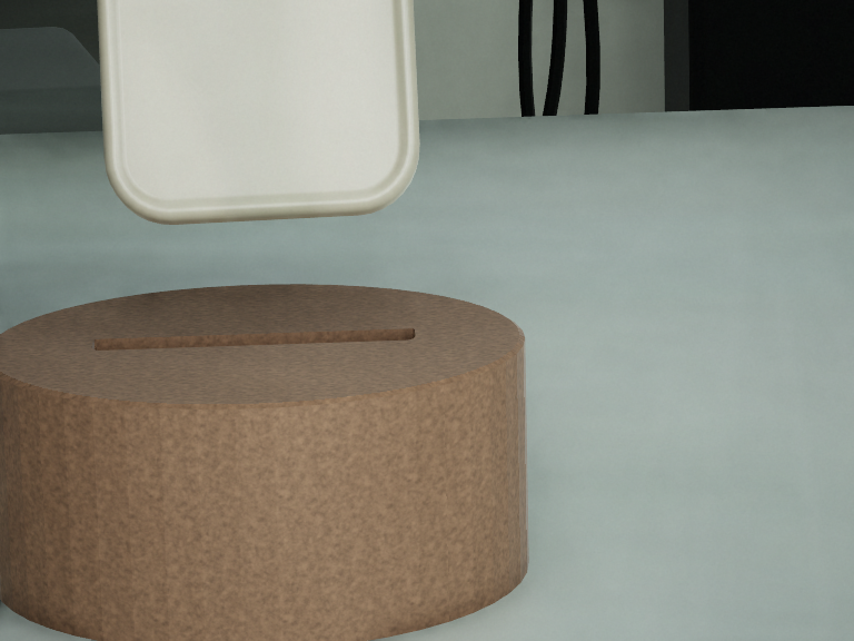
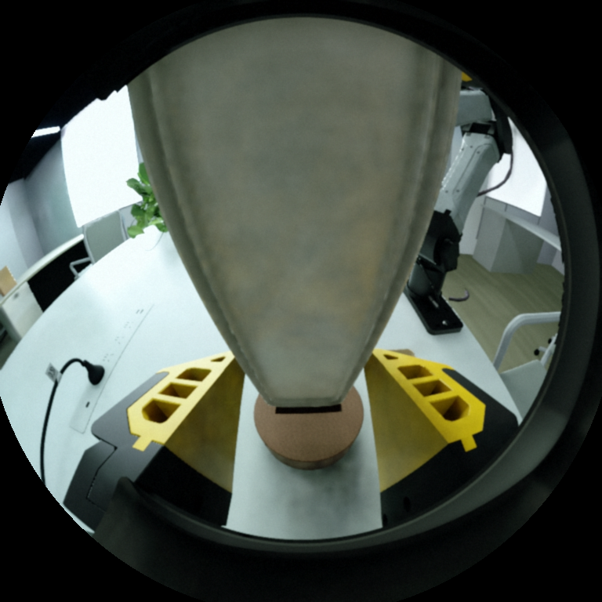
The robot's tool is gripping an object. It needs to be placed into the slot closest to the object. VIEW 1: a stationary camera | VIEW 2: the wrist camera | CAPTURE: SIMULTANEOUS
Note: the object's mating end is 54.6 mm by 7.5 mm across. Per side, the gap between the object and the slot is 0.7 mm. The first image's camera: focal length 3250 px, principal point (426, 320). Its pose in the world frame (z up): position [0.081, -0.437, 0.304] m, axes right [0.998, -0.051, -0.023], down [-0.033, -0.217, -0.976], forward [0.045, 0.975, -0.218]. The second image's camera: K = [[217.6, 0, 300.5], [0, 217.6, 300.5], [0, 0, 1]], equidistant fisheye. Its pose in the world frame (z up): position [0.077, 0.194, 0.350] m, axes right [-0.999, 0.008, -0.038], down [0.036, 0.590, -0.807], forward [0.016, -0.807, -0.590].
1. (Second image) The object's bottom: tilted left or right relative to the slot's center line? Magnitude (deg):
1° left

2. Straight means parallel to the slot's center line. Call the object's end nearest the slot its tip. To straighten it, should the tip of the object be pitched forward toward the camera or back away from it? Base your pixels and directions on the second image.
The tip should be pitched forward toward the camera.

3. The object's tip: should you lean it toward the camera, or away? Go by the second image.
toward

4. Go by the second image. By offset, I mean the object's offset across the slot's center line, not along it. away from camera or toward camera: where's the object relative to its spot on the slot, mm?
toward camera, 3.9 mm

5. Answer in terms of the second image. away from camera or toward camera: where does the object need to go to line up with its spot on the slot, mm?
away from camera, 3.9 mm

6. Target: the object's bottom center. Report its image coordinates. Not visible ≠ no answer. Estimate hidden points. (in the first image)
(264, 219)

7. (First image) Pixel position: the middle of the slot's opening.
(254, 339)

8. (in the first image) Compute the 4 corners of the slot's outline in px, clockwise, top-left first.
(93, 339), (414, 328), (416, 339), (91, 350)

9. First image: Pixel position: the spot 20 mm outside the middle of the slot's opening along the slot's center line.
(250, 225)

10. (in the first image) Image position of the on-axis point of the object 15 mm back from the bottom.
(260, 133)

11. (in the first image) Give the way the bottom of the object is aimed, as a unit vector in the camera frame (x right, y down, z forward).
[0.05, 1.00, -0.02]

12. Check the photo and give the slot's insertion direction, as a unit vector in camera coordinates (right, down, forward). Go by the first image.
[0.02, 0.98, 0.22]

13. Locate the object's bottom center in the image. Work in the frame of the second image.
(305, 402)

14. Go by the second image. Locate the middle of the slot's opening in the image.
(308, 408)

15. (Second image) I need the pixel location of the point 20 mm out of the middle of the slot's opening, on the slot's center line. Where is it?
(308, 398)

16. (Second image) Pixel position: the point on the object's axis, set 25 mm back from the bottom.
(304, 393)

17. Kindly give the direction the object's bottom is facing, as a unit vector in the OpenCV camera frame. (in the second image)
[0.02, 0.64, 0.76]

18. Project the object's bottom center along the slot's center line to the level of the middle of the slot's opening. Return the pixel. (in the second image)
(305, 413)

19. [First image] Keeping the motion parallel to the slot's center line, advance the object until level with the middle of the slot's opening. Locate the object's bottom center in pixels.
(268, 334)
